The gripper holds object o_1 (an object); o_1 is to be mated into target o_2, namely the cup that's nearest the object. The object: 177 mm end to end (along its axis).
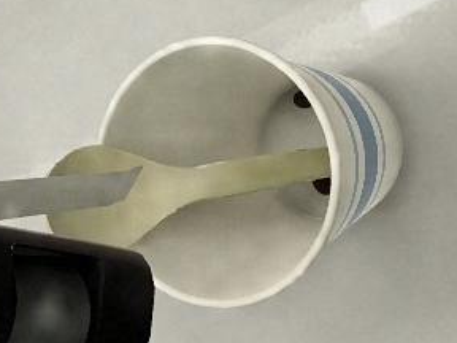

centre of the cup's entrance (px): [209, 173]
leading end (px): [133, 183]
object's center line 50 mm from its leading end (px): [35, 193]
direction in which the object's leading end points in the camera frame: [0.50, -0.02, 0.87]
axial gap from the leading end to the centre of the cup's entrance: 34.9 mm
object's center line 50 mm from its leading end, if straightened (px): [36, 202]
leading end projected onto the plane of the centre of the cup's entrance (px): [187, 173]
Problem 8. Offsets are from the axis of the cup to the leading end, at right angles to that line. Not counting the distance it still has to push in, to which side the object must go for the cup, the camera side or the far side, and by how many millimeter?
To the camera side, 7.9 mm.
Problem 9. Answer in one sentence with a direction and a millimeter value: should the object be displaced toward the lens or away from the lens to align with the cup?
It should be displaced 7.9 mm toward the lens.
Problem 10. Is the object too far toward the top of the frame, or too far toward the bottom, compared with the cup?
Too far toward the top
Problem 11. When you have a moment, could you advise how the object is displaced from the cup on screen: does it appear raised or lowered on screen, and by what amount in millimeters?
Raised, 1.4 mm
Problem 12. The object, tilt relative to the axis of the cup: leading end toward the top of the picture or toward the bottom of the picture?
down
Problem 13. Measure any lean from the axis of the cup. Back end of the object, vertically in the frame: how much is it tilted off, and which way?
3°, up
